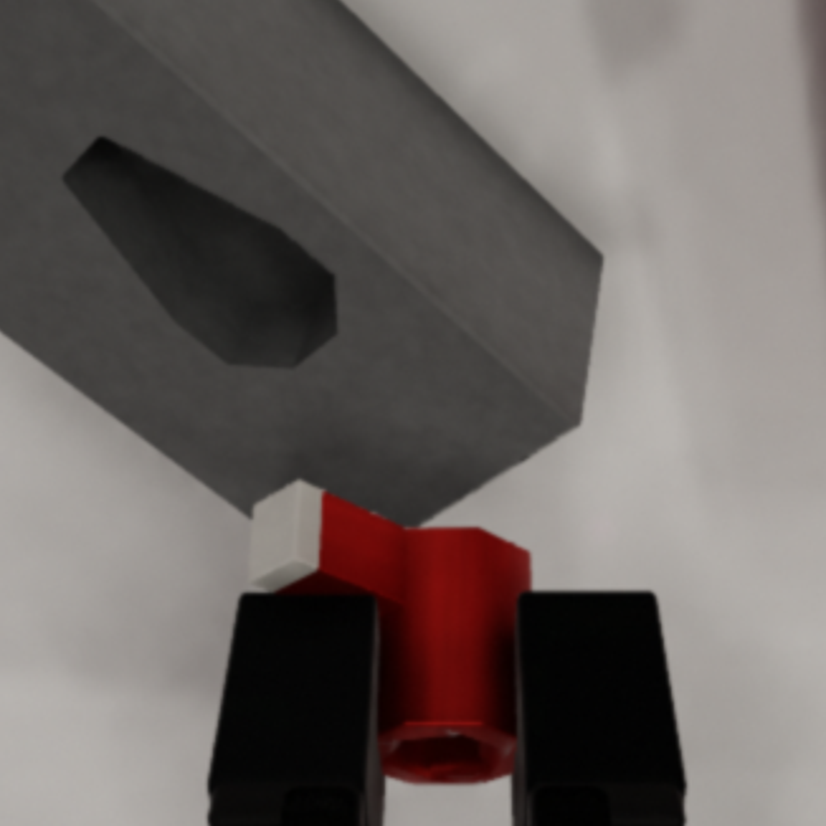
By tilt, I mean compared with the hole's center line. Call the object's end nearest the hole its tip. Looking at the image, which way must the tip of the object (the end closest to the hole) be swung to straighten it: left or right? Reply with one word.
right
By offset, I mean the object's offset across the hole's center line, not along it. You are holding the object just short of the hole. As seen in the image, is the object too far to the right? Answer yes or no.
Yes
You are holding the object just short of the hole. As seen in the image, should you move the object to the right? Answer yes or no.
No
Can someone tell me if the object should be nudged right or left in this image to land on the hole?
It should be nudged left.
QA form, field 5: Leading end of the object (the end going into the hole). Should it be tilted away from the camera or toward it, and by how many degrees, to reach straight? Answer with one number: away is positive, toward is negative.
13°
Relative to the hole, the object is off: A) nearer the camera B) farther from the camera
B
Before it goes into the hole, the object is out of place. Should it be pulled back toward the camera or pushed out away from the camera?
Pulled back
